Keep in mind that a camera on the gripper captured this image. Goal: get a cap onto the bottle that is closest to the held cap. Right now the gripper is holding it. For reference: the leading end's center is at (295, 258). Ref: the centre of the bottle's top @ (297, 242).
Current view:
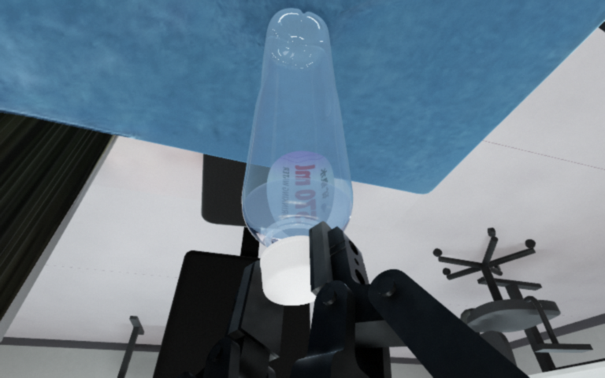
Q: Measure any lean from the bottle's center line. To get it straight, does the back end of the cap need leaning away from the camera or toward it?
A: Away from the camera
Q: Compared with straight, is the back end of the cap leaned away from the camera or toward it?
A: Toward the camera
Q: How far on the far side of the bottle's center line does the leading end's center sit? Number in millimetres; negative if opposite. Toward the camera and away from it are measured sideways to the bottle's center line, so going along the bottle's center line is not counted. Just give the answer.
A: -2
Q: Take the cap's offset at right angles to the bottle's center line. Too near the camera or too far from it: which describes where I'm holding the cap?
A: Too near the camera.
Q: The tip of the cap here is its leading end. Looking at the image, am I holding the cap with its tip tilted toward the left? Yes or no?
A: Yes
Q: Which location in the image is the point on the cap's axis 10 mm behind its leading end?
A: (298, 277)
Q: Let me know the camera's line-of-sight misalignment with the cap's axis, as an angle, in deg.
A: 54°
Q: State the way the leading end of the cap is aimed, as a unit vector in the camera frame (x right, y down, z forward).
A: [-0.16, -0.65, 0.75]
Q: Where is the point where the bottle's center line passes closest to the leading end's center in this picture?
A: (296, 260)
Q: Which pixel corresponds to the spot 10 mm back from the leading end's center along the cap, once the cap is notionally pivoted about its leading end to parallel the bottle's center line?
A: (295, 279)
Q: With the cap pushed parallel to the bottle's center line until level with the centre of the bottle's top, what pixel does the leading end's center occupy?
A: (295, 240)
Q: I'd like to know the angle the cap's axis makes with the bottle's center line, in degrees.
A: 13°
